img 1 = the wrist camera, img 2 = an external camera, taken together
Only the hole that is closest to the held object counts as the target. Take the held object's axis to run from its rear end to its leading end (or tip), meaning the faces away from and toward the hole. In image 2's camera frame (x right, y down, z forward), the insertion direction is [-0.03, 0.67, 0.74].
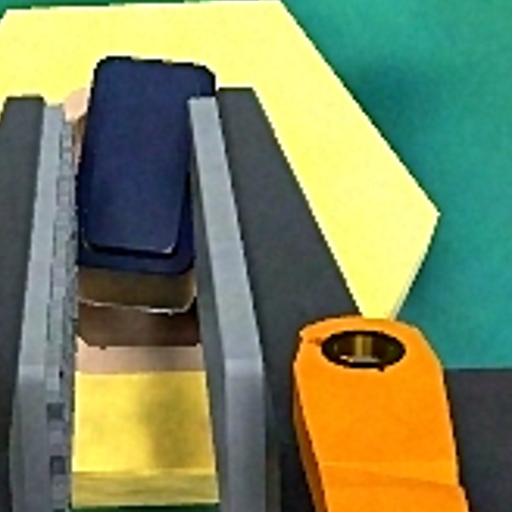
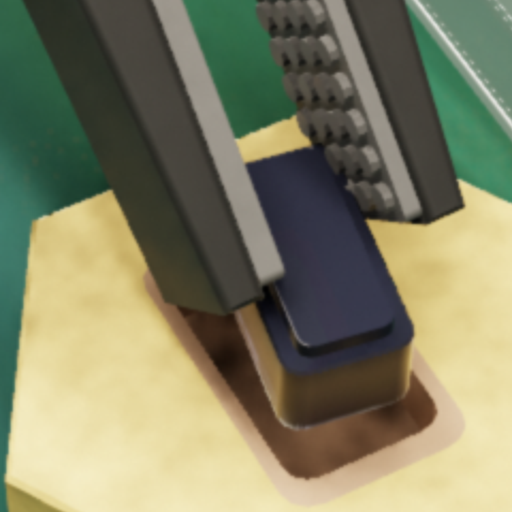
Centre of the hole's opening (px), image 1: (149, 222)
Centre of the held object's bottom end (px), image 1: (144, 203)
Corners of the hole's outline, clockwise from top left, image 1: (73, 109), (218, 103), (231, 343), (75, 349)
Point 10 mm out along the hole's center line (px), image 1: (146, 191)
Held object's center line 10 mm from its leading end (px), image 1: (142, 164)
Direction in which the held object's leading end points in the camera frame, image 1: [0.04, 0.52, 0.85]
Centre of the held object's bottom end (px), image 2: (305, 315)
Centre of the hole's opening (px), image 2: (301, 349)
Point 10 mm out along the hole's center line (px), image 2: (302, 291)
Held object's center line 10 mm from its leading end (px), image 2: (309, 261)
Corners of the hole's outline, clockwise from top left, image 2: (160, 282), (306, 221), (447, 419), (295, 487)
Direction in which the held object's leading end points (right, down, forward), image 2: [-0.05, 0.62, 0.79]
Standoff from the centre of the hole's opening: 5.9 mm
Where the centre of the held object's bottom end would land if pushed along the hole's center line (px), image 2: (304, 349)
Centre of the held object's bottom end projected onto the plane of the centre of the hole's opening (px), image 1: (146, 221)
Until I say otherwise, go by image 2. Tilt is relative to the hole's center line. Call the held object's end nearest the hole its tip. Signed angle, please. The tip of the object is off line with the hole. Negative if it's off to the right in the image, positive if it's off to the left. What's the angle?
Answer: 2°
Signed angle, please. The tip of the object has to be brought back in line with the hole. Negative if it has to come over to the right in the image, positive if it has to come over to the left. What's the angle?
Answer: -2°
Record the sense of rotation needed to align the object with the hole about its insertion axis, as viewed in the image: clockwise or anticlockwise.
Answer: anticlockwise
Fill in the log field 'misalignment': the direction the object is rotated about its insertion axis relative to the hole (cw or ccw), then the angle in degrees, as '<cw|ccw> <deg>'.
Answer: cw 9
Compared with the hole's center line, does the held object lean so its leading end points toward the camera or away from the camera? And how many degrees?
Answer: Away, 4 degrees
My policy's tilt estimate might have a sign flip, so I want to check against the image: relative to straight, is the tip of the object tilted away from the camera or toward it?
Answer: The tip is tilted away from the camera.
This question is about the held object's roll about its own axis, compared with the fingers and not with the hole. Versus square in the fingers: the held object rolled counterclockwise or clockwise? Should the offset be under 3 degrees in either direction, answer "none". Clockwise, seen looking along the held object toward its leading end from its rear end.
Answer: Clockwise
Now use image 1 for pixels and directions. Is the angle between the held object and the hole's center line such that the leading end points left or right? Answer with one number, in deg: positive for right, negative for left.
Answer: -1
